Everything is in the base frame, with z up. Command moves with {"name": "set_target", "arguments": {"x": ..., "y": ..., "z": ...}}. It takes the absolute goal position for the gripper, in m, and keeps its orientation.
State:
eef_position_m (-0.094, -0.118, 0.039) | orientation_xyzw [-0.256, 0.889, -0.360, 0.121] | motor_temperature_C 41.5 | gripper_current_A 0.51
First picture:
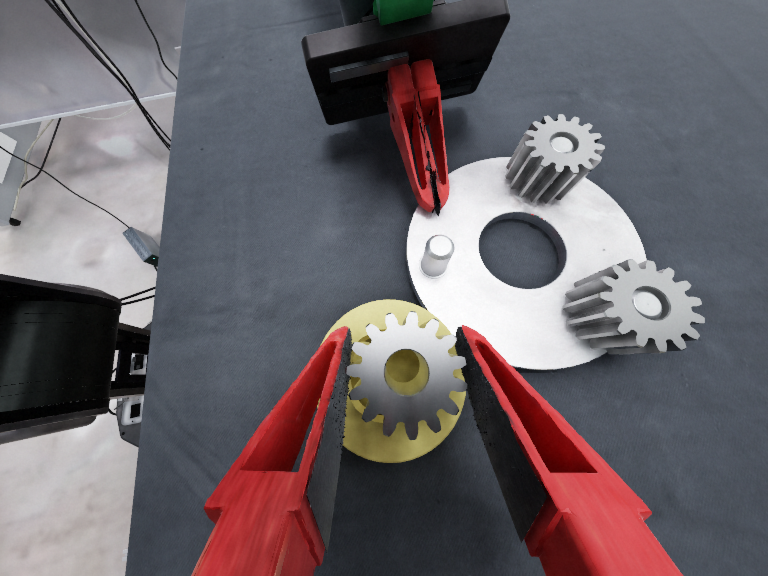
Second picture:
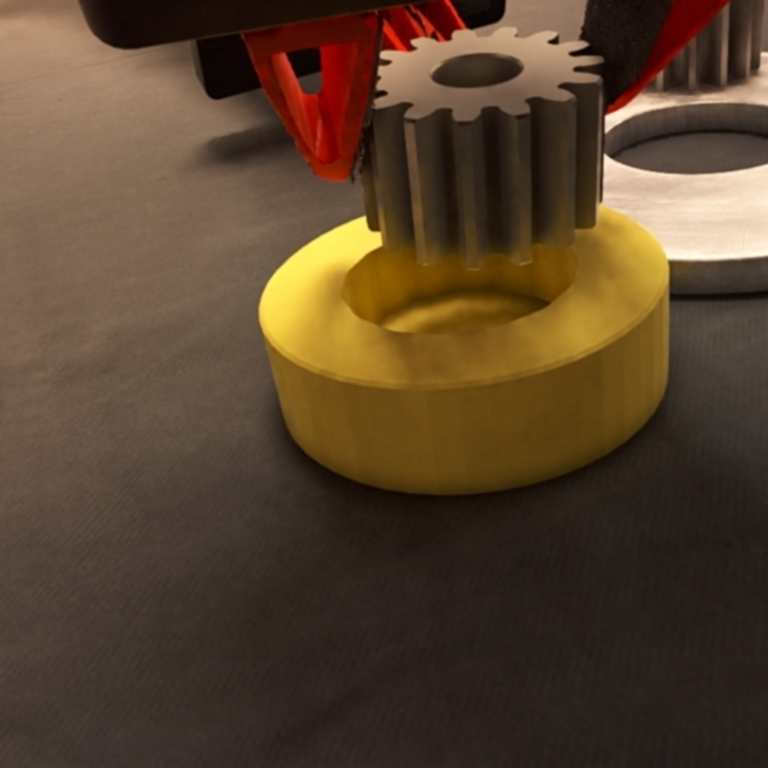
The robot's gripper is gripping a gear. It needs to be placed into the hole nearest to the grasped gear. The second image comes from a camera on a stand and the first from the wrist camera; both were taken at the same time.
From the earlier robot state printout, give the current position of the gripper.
(-0.094, -0.118, 0.039)
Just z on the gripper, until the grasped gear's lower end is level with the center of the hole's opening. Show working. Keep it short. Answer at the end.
Now at (-0.094, -0.118, 0.039)
Move by (0.000, 0.000, -0.009)
x: -0.094 + 0.000 = -0.094
y: -0.118 + 0.000 = -0.118
z: 0.039 - 0.009 = 0.030
Answer: {"name": "set_target", "arguments": {"x": -0.094, "y": -0.118, "z": 0.030}}
